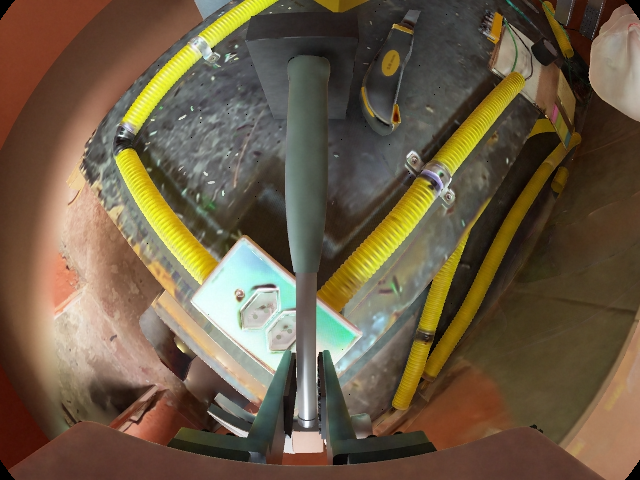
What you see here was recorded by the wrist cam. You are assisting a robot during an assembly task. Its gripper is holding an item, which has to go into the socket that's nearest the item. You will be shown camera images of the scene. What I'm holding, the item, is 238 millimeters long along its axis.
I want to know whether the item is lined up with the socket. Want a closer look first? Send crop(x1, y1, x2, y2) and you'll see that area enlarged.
crop(200, 0, 440, 240)
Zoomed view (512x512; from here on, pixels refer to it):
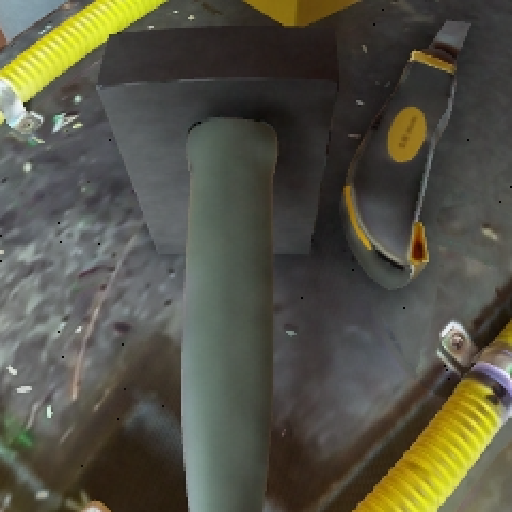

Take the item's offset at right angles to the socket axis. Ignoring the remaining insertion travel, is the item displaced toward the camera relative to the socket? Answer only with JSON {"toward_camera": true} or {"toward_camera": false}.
{"toward_camera": true}
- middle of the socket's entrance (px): (231, 138)
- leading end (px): (233, 136)
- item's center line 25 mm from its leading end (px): (230, 204)
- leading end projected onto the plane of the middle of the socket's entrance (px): (234, 108)
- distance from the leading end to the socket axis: 1.55 cm
